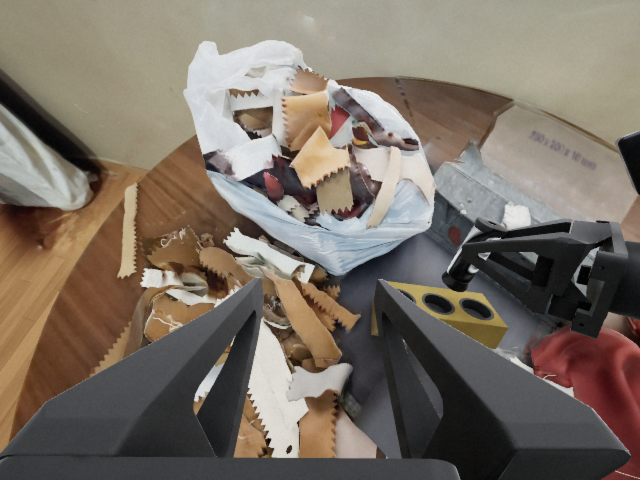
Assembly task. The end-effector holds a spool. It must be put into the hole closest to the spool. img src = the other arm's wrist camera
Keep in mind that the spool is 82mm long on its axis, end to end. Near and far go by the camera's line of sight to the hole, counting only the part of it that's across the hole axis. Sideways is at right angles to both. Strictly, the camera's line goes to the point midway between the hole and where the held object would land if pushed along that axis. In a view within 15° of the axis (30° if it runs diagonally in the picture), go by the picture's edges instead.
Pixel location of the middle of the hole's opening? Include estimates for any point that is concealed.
(437, 303)

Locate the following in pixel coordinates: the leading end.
(453, 283)

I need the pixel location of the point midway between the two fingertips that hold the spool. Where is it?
(466, 246)

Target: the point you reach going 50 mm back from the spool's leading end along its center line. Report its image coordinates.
(475, 249)

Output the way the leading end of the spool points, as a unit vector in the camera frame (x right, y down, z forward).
[-0.19, 0.82, 0.54]

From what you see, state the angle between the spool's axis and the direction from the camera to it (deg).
59°

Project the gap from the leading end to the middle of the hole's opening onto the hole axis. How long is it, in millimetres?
31 mm

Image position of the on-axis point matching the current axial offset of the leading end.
(446, 282)

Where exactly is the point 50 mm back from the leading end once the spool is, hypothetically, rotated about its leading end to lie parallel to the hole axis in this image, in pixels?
(468, 246)

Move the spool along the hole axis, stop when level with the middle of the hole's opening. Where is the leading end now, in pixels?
(444, 304)

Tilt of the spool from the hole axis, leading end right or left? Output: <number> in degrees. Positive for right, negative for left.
-8

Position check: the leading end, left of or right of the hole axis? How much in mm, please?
Right, 7 mm

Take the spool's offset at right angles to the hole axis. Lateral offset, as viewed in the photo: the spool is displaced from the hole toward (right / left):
Right
